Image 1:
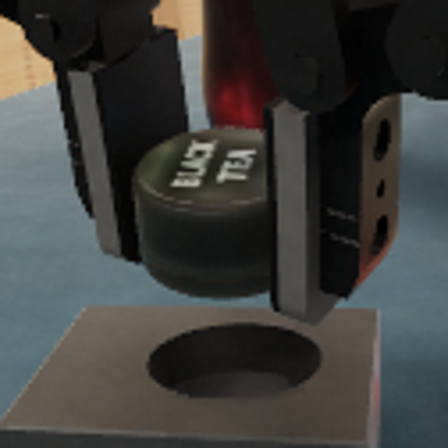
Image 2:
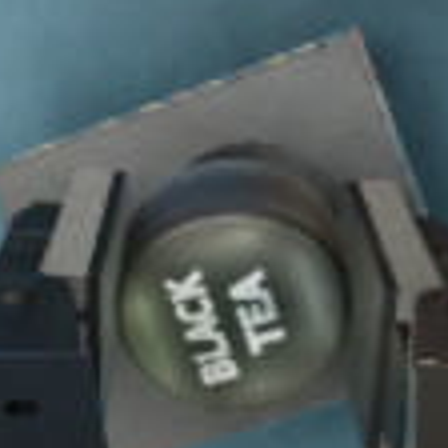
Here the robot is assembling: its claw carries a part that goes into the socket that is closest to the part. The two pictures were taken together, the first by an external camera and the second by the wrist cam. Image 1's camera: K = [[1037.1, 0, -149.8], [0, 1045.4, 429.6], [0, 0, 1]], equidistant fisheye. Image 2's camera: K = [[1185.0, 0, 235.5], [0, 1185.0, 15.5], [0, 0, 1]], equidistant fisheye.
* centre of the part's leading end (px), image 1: (227,249)
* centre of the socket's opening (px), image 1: (234,358)
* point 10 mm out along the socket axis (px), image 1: (230,305)
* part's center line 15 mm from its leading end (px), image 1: (220,171)
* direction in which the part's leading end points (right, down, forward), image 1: [0.28, 0.74, 0.61]
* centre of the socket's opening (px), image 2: (253,245)
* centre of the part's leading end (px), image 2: (232,263)
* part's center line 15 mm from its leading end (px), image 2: (233,314)
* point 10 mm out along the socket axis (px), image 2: (245,259)
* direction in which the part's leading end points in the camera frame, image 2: [-0.01, -0.23, 0.97]
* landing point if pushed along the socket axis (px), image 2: (248,234)
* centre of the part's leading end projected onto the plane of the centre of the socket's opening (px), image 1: (235,354)

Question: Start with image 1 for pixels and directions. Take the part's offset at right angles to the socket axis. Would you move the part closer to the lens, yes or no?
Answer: Yes

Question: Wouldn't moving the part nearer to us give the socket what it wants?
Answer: Yes

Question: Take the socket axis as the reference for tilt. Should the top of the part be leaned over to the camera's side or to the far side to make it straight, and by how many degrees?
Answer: To the far side, 14 degrees.

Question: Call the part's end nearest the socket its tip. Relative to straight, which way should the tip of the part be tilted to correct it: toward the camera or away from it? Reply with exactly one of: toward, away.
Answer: toward

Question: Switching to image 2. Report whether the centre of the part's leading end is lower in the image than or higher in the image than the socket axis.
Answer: higher

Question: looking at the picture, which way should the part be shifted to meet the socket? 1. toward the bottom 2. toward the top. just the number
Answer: 1
